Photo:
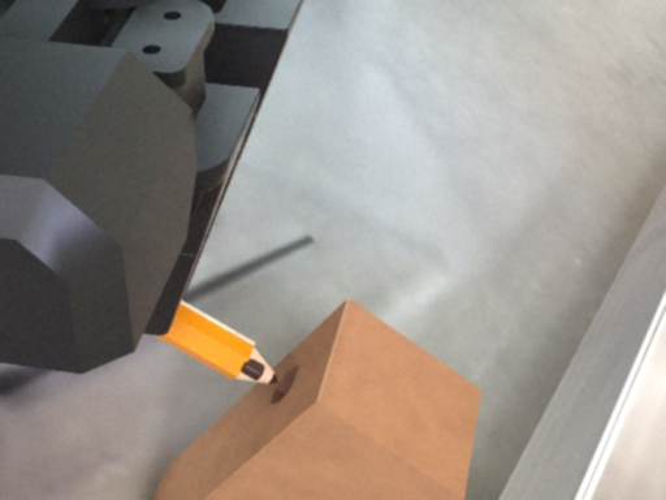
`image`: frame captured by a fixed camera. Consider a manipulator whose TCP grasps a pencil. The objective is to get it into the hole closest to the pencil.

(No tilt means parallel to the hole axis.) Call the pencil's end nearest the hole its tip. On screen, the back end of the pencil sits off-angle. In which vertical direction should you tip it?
Up
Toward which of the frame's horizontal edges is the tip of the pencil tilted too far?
Toward the top edge
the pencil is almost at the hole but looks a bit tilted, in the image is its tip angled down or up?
its tip is angled up.
